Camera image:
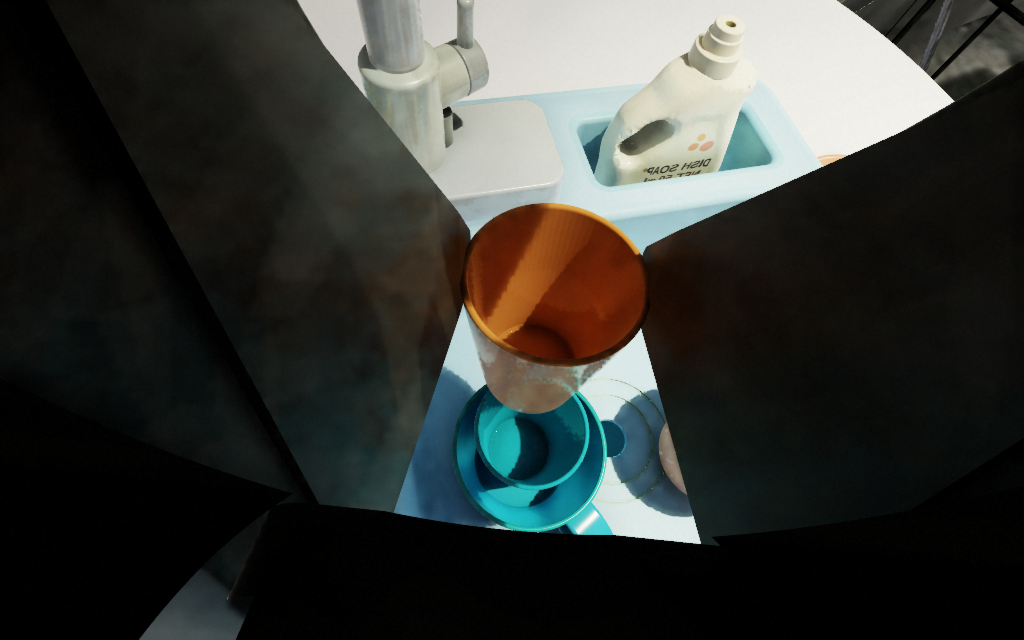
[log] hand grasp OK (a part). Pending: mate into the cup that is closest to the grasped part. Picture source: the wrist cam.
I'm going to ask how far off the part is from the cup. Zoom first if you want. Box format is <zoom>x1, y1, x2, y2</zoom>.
<zoom>360, 160, 730, 530</zoom>
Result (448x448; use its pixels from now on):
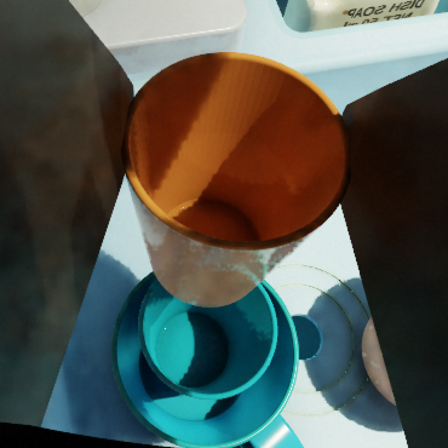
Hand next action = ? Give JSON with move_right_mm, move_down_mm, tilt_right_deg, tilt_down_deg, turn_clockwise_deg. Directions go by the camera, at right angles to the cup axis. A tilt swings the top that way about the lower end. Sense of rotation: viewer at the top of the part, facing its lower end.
{"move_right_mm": 3.2, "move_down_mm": 14.4, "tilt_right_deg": 1, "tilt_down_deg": 4, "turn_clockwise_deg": 0}
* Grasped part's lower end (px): (206, 251)
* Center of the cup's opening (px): (208, 324)
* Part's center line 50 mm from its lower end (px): (235, 147)
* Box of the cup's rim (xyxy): [143, 261, 272, 393]
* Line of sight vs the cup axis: 13°
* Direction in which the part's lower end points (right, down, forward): [-0.07, 0.47, 0.88]
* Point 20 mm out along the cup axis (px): (218, 310)
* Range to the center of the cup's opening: 16.1 cm
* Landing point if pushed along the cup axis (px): (197, 275)
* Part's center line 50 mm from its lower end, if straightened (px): (241, 164)
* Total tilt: 4°
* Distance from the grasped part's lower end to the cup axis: 1.48 cm
